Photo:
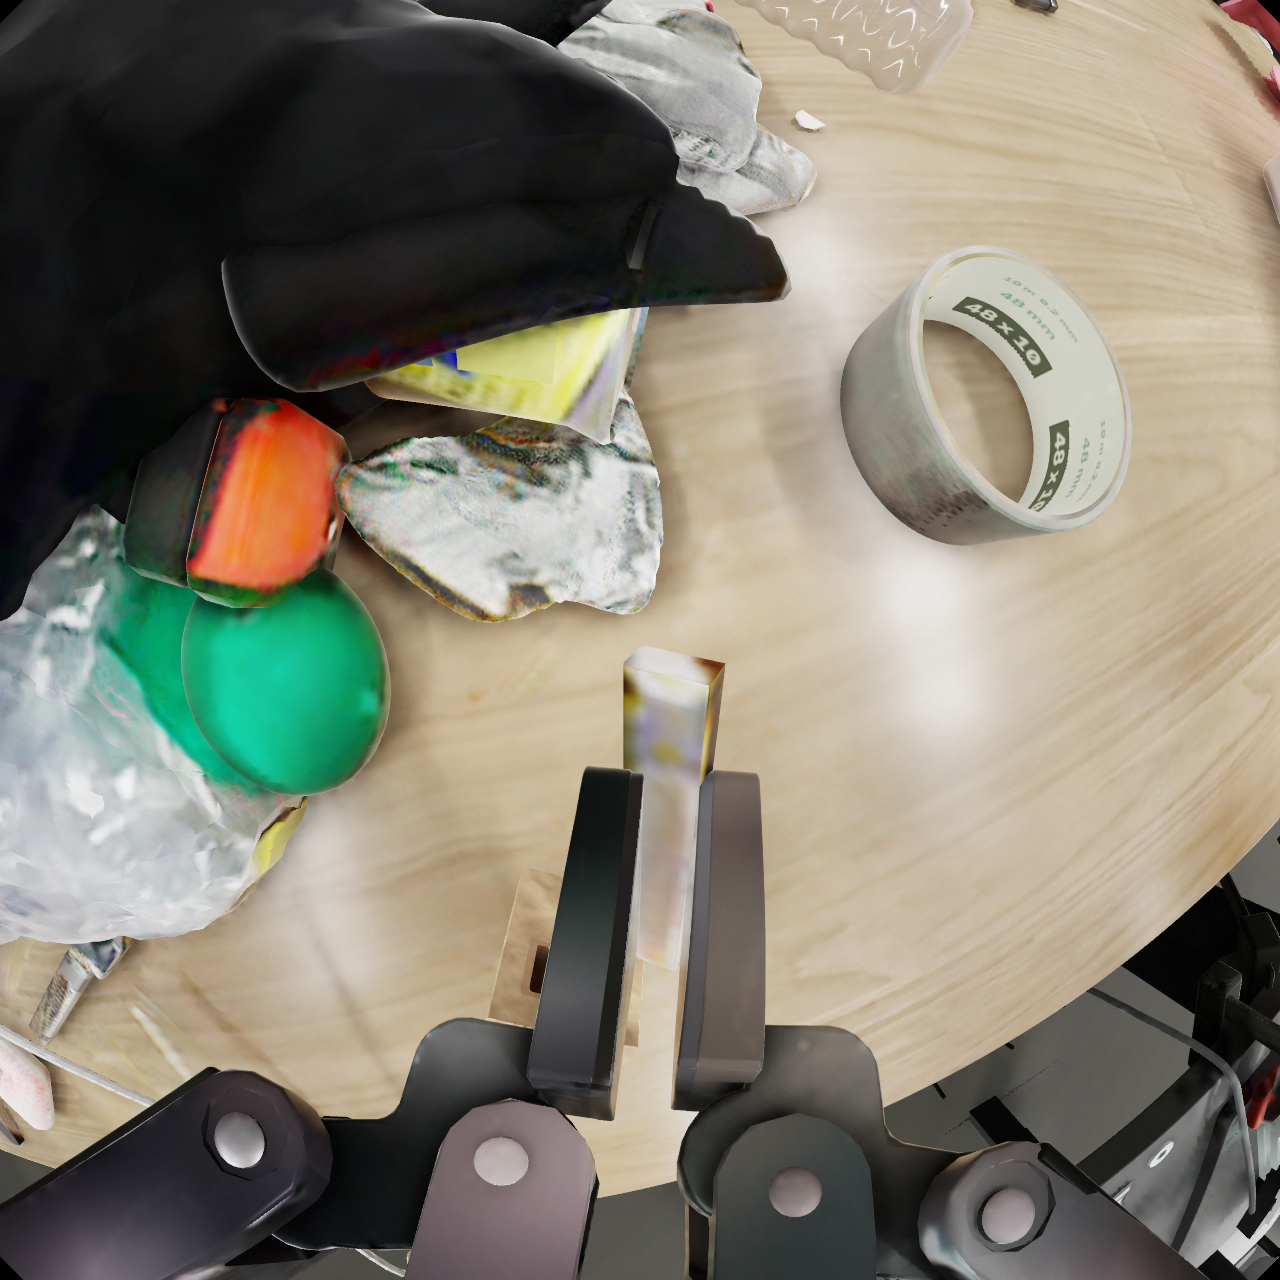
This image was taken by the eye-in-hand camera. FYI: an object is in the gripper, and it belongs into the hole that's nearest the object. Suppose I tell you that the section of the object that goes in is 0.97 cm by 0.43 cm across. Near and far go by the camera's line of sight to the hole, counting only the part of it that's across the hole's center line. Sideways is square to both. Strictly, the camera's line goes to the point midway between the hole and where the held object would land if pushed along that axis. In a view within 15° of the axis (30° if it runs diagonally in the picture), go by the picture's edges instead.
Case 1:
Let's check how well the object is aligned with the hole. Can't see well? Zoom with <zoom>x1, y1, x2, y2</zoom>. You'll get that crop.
<zoom>470, 770, 790, 1090</zoom>
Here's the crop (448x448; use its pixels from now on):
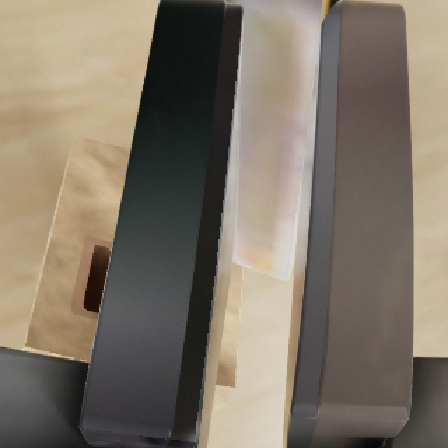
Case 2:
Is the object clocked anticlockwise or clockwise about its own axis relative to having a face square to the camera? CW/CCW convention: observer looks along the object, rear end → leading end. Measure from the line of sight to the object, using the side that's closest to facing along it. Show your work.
Across its leading end, its midline runs from [222, 243] to [294, 272]
Square to the camera, that would run from [218, 255] to [298, 259]
So it's rolled about 23° clockwise
So: clockwise
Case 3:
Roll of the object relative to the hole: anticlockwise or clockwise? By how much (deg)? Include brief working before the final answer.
Across its leading end, its midline runs from [222, 243] to [294, 272]
Matched to the hole, that would run from [218, 256] to [298, 259]
So it's rolled about 23° clockwise
So: 23° clockwise
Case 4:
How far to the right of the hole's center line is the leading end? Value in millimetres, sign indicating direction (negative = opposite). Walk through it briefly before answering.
Leading end at [258, 258], hole at [147, 289]
Gap along the axis ≈ 13.3 mm
Pushed straight in, it lands at [228, 304]
Its miss has a component of 79.0 px to the right
Scale that way ≈ 7.84 px/mm
Offset = 79.0 / 7.84 = 10.1 mm
So: 10.1
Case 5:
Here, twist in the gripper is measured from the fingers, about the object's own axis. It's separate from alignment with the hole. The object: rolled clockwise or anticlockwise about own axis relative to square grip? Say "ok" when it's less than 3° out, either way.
clockwise
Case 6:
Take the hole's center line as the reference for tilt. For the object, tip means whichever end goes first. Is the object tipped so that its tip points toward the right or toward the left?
Its tip points toward the right.
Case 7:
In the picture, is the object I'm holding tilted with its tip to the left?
No
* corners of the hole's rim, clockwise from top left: [94, 244], [209, 268], [202, 333], [82, 309]
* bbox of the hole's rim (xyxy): [82, 244, 209, 333]
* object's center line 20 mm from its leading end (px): [263, 161]
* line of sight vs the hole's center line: 28°
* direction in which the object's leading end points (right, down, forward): [-0.01, 0.86, 0.52]
